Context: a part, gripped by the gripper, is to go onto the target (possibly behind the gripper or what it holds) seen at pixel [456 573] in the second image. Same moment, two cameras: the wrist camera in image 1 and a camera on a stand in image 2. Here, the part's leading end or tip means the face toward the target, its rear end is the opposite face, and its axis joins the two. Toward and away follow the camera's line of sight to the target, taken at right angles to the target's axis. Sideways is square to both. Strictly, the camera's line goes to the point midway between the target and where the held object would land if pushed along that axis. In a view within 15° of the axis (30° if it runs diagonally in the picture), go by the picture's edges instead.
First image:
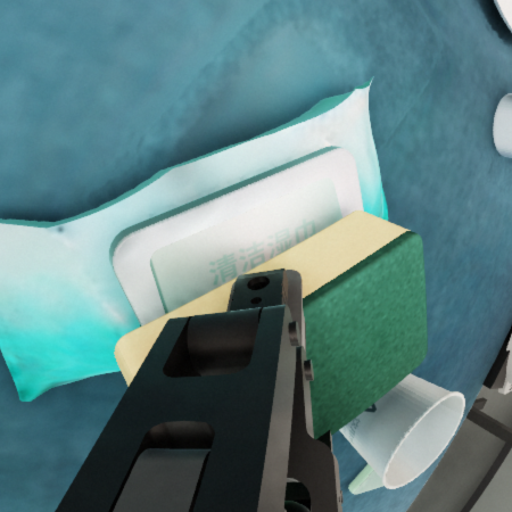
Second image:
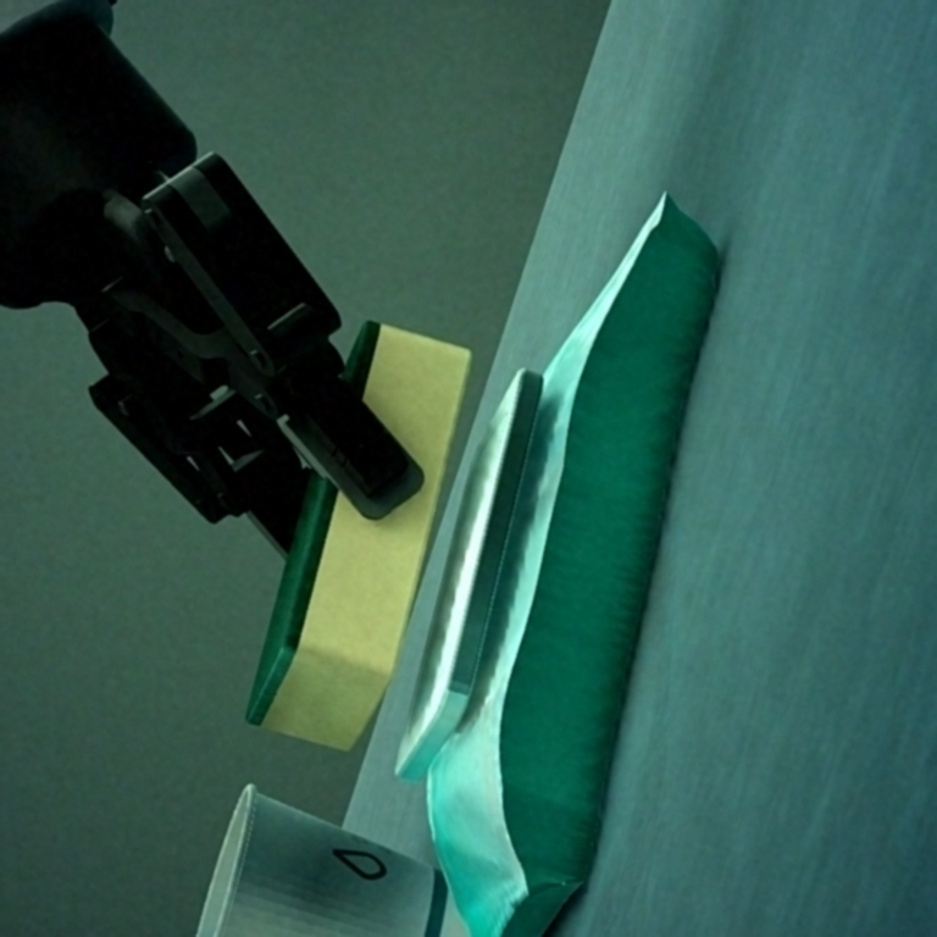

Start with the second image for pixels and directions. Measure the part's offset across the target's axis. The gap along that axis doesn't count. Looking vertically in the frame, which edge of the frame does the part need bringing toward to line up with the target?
The bottom edge

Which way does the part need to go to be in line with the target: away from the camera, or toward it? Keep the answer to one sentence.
It needs to go toward the camera.
